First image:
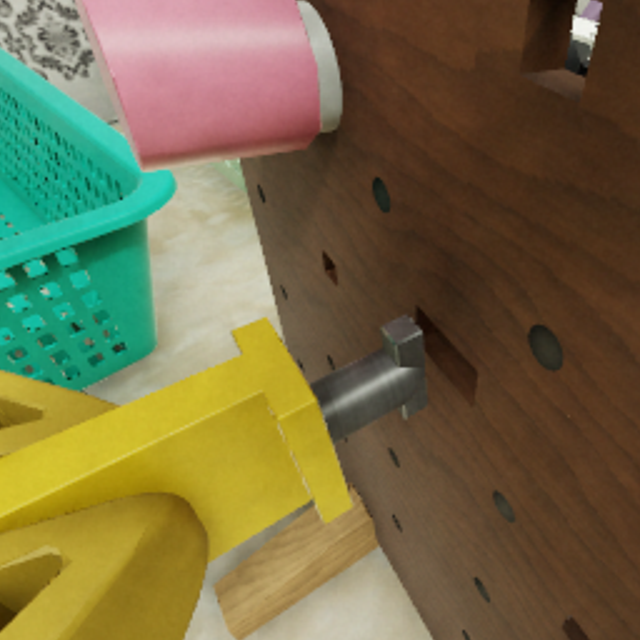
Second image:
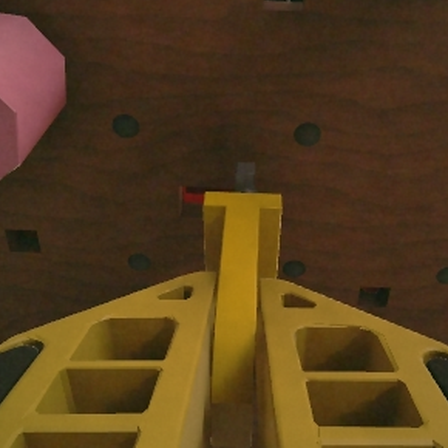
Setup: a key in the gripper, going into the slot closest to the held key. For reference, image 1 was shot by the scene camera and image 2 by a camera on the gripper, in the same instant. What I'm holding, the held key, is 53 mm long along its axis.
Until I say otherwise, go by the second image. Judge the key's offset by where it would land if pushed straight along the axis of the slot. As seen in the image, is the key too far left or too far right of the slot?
Too far right

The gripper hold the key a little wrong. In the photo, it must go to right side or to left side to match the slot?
Left side

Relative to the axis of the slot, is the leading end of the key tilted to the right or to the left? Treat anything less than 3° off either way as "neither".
neither

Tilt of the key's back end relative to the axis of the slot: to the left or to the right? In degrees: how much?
1° right

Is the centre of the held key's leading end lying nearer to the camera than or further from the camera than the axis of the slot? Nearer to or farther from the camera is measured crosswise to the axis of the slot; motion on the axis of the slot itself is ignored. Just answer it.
nearer

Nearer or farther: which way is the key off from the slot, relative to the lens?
Nearer

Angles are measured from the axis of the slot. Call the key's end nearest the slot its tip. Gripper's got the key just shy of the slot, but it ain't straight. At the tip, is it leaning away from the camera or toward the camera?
Toward

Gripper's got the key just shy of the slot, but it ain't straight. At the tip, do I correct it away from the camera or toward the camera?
Away
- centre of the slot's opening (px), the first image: x=444, y=354
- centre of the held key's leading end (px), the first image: x=418, y=362
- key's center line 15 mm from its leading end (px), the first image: x=312, y=418
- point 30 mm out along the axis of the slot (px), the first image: x=259, y=443
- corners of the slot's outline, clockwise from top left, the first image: x=416, y=304, x=479, y=373, x=474, y=408, x=416, y=340
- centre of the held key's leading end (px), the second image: x=245, y=191
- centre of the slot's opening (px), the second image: x=216, y=203
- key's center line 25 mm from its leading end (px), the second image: x=240, y=278
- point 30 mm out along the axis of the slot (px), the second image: x=204, y=294
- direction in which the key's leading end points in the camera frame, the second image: [0.01, -0.60, 0.80]
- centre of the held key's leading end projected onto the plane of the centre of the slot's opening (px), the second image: x=246, y=167
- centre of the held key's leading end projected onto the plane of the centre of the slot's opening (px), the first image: x=473, y=336
